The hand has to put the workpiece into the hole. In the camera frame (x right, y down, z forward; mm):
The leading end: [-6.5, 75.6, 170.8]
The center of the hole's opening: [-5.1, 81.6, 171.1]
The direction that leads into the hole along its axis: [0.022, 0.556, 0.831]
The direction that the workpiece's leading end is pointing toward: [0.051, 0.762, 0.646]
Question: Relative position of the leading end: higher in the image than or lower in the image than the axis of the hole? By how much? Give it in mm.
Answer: Higher, 5 mm
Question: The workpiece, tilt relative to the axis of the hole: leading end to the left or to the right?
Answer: Right
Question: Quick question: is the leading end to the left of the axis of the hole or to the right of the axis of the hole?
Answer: Left
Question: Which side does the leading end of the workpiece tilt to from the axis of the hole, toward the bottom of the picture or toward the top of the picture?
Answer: Down
